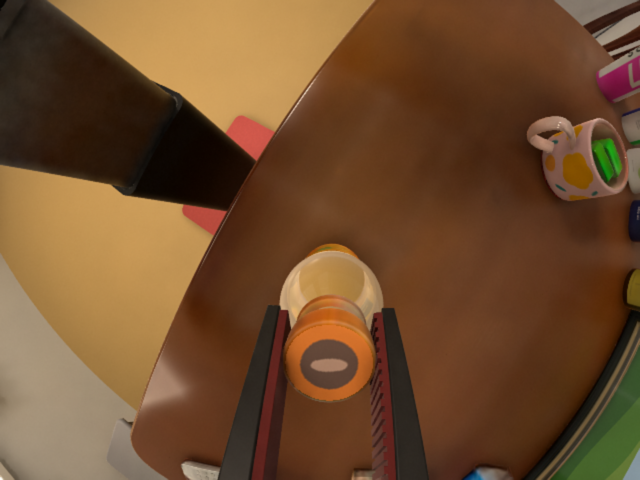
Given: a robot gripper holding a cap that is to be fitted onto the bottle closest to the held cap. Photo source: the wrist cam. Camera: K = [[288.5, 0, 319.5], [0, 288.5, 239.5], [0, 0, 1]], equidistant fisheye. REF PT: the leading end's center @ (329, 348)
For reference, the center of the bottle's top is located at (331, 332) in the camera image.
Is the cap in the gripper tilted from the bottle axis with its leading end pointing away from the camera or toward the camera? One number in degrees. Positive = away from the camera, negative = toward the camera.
-1

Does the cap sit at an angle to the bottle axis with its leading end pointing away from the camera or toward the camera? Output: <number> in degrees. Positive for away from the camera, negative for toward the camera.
-1

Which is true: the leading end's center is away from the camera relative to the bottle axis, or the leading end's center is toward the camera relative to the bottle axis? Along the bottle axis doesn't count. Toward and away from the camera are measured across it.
Toward

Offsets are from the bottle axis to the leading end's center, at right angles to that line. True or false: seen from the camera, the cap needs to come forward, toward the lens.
False

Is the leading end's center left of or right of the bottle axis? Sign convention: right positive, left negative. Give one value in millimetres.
0

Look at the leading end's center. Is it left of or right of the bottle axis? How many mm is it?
0 mm
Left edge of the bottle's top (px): (295, 331)
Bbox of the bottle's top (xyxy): [296, 299, 365, 363]
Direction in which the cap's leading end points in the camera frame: [0.05, -0.05, 1.00]
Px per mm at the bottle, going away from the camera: 2.0
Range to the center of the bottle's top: 13.9 cm
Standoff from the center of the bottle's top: 29 mm
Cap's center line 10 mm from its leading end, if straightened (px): (329, 360)
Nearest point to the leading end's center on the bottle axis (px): (330, 358)
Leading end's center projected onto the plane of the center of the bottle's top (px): (330, 324)
